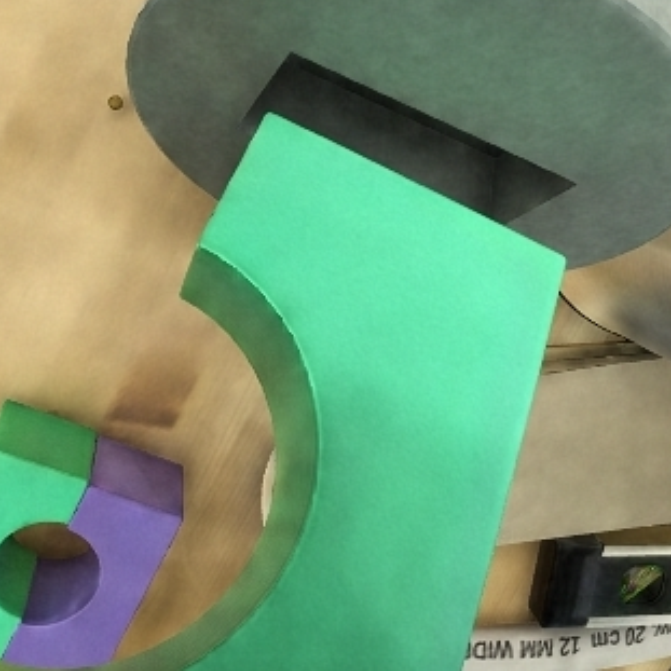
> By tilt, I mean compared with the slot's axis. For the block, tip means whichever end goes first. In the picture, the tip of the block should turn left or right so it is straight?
left

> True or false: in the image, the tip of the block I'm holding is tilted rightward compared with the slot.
True

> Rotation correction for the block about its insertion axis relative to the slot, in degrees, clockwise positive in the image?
+8

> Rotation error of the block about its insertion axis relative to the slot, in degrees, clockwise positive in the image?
-8

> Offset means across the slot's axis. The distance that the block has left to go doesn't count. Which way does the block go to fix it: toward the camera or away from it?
Toward the camera, 4 mm.

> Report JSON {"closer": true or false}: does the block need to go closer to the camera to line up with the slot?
{"closer": true}
